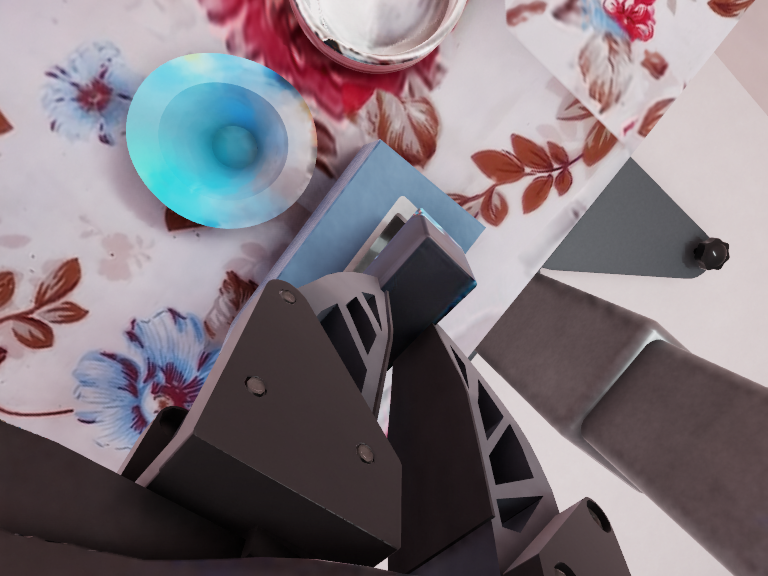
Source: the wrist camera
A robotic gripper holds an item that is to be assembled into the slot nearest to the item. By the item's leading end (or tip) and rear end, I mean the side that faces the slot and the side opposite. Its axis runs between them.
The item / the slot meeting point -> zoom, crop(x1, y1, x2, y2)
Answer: crop(250, 90, 550, 390)
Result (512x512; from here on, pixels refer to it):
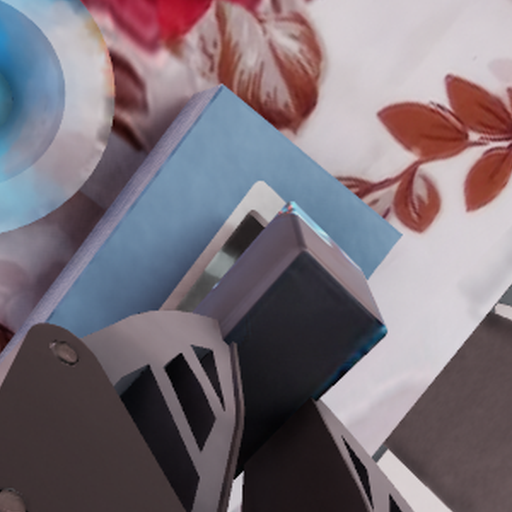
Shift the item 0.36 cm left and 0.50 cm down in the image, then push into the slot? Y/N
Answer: No. Swing the item's rear end 8.7° right and 12.1° up in the image, pivoting on its leading end. Then make that move, and push it straight in.
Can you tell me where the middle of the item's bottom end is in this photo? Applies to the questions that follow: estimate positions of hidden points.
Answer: (248, 321)
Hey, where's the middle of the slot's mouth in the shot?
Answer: (220, 338)
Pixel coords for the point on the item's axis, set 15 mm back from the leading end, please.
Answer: (252, 359)
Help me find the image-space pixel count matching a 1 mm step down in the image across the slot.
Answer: 5.2
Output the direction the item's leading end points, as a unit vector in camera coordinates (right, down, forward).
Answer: [-0.02, -0.42, 0.91]
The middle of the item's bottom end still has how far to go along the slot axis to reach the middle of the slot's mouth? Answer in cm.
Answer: 0.93 cm
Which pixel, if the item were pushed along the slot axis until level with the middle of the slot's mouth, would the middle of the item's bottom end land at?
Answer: (239, 311)
